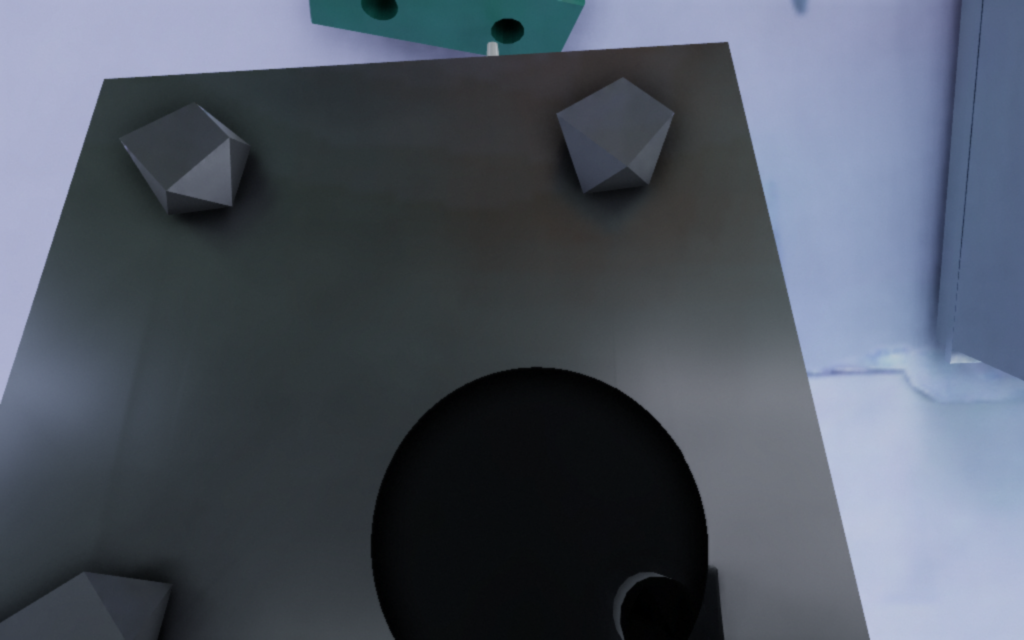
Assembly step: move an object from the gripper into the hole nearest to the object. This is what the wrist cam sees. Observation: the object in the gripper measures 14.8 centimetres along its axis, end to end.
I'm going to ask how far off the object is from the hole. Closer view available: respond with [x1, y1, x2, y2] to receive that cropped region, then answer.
[440, 0, 550, 110]
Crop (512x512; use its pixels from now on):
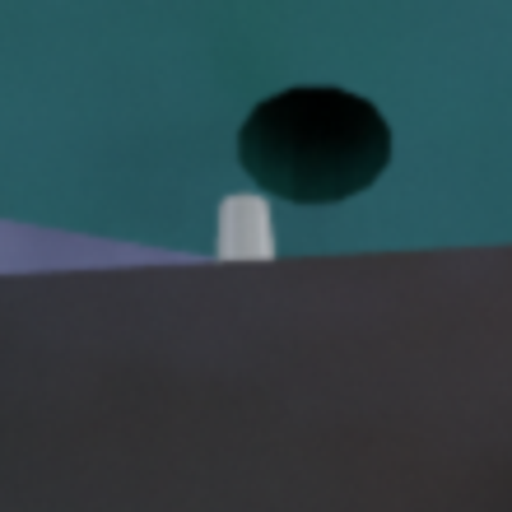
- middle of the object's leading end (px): (243,206)
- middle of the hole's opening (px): (314,146)
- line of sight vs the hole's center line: 47°
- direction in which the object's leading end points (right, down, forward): [-0.04, -1.00, 0.02]
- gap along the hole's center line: 3.0 mm
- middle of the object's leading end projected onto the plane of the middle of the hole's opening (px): (243,147)
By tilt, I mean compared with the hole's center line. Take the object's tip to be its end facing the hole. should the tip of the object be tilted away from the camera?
yes
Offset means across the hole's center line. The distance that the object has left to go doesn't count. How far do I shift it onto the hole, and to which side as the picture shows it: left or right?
3.0 mm to the right
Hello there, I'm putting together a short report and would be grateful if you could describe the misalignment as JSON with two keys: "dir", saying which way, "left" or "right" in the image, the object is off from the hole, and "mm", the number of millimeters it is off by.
{"dir": "left", "mm": 3.0}
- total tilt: 13°
